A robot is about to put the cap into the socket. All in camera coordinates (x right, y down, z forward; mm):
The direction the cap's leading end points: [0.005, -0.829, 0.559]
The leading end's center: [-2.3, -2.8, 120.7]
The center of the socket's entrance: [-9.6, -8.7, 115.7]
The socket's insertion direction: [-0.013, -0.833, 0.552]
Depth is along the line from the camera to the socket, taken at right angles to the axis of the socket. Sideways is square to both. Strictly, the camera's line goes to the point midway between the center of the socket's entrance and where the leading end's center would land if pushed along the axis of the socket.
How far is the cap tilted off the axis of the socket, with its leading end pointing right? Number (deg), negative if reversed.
1
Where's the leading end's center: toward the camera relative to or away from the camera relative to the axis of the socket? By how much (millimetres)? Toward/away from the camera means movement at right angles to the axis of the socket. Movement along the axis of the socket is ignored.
Away, 7.0 mm
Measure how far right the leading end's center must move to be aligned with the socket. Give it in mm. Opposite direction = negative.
-7.7
